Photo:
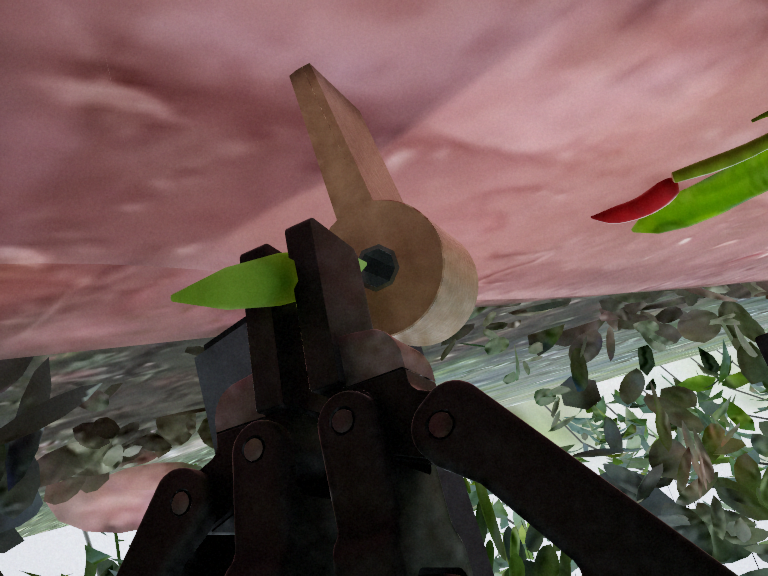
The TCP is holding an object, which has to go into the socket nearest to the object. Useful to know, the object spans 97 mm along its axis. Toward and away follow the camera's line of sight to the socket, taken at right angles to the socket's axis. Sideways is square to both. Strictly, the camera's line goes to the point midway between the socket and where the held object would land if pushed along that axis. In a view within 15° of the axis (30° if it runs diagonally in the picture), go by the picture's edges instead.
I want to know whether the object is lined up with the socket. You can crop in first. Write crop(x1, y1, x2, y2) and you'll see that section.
crop(320, 220, 420, 320)
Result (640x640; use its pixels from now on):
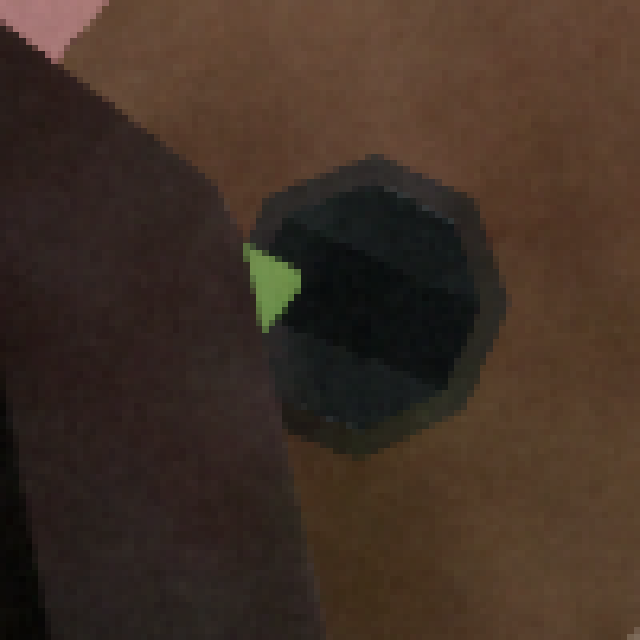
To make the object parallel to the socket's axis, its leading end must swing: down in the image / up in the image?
down
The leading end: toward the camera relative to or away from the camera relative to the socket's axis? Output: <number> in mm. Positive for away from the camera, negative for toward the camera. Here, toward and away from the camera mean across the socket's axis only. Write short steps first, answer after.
Leading end at (292, 280), socket at (360, 306)
Gap along the axis ≈ 4.3 mm
Pushed straight in, it lands at (328, 295)
Its miss has a component of 33.4 px away from the camera
Scale that way ≈ 18.9 px/mm
Offset = 33.4 / 18.9 = 1.8 mm
Answer: 1.8
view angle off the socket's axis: 25°
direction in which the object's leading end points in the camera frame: [0.29, -0.10, 0.95]
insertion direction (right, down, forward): [0.38, 0.14, 0.92]
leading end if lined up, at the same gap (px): (324, 290)
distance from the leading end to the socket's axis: 1.8 mm
